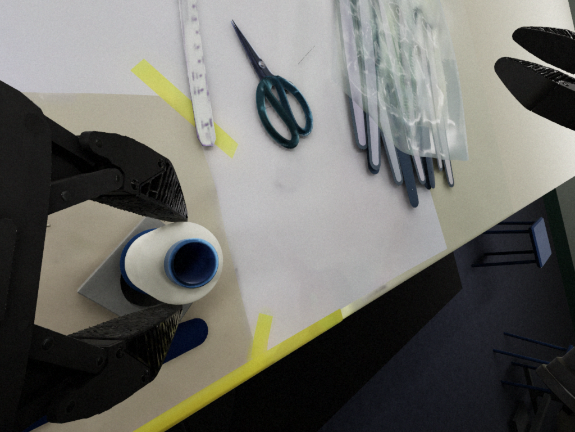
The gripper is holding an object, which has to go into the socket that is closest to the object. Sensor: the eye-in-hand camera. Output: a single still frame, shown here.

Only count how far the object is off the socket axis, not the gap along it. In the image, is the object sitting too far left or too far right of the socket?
Left

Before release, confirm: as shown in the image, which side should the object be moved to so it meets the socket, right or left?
Right

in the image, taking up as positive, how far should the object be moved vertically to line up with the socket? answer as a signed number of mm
-14.5 mm
